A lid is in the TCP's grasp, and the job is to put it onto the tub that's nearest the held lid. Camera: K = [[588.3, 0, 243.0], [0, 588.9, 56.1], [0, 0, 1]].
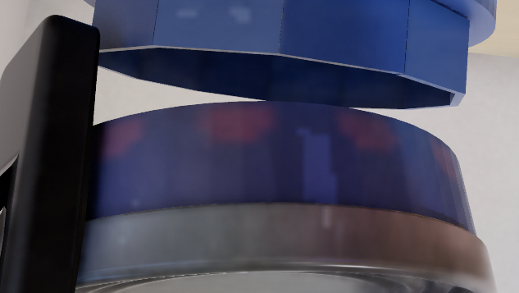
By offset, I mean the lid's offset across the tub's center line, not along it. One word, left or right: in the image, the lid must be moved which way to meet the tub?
right
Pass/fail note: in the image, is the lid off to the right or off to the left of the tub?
Off to the left
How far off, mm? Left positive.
2.7 mm
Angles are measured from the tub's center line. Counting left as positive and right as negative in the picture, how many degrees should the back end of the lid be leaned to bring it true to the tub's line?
9°
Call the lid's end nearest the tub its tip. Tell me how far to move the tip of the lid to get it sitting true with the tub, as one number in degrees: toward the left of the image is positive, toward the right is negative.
-9°
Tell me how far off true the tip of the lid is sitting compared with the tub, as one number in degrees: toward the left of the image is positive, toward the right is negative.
9°
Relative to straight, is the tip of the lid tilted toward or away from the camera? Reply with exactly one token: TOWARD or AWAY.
AWAY
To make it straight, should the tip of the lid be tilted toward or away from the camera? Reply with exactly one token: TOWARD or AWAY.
TOWARD
